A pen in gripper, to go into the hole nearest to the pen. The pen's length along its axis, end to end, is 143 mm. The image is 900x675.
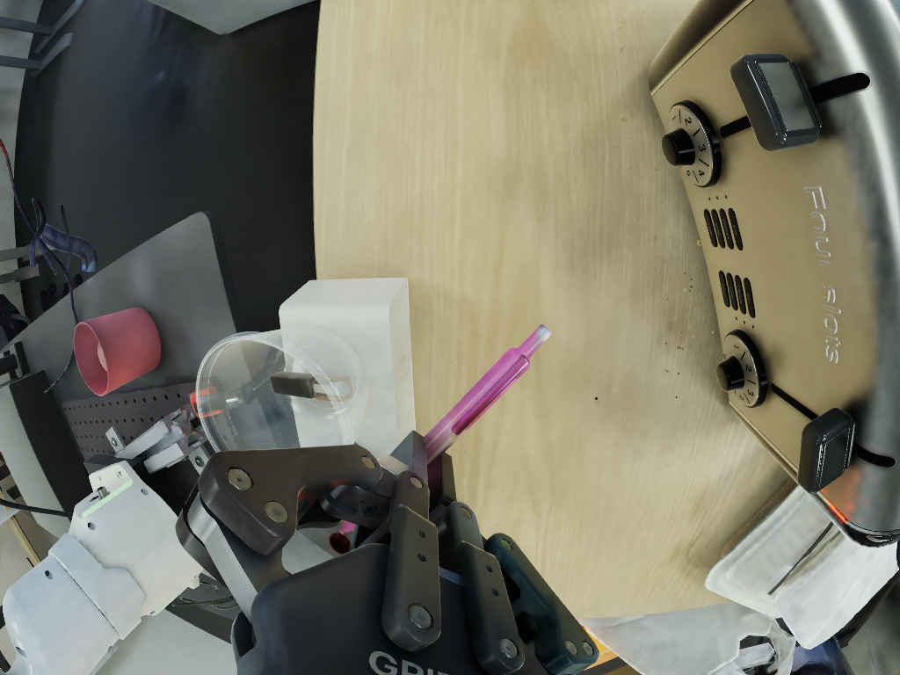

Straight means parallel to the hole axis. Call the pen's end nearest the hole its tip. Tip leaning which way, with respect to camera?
Toward the camera.

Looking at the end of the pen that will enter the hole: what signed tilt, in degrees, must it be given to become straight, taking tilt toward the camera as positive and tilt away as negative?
-5°

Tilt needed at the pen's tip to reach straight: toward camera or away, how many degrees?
Away, 5°

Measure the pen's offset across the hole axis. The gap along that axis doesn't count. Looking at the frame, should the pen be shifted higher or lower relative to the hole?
Lower

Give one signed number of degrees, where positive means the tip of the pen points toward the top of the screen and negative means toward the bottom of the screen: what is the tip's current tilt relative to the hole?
-2

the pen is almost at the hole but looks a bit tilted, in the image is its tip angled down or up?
its tip is angled down.

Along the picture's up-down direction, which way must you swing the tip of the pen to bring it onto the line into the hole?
Upward

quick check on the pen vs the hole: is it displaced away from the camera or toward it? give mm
away from the camera, 3.0 mm
